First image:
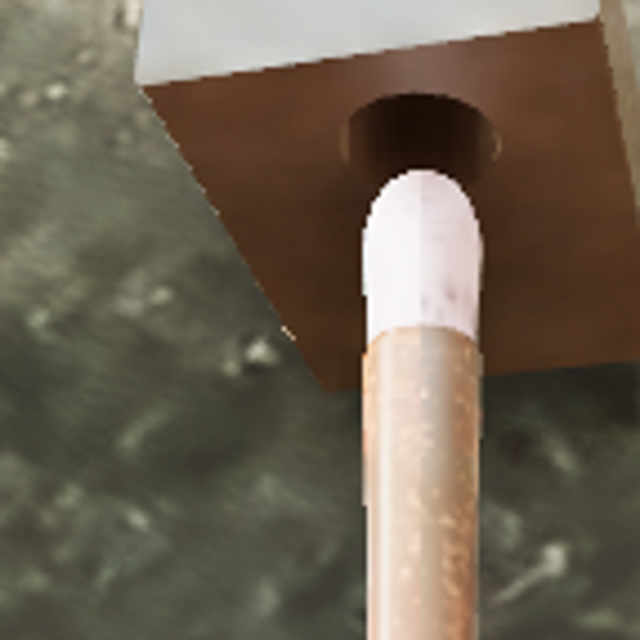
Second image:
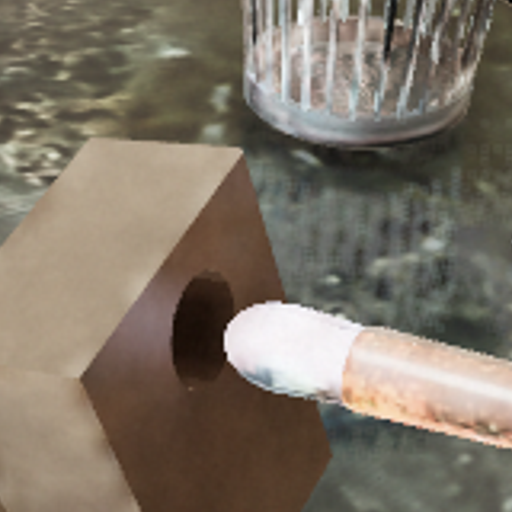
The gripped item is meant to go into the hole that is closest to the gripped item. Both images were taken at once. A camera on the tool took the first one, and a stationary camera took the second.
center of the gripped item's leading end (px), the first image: [422, 175]
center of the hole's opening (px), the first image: [419, 146]
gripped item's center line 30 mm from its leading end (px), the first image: [422, 520]
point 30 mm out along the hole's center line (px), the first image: [412, 468]
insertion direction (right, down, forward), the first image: [0.00, -0.90, 0.45]
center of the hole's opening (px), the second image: [204, 330]
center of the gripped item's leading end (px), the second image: [227, 334]
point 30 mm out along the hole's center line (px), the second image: [461, 369]
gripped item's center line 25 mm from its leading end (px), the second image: [443, 388]
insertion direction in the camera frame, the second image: [-0.84, -0.18, 0.51]
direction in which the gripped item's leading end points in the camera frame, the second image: [-0.86, -0.27, 0.44]
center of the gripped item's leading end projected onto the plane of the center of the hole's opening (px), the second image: [205, 330]
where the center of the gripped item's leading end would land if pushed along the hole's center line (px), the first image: [423, 148]
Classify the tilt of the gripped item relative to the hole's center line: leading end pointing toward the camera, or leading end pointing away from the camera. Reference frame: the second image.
toward
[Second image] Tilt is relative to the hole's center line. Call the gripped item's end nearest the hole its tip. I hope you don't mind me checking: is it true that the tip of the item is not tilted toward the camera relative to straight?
No
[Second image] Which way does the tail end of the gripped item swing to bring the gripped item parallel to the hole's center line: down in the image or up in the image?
up
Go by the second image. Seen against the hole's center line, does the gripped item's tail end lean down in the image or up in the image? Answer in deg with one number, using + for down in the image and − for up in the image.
5
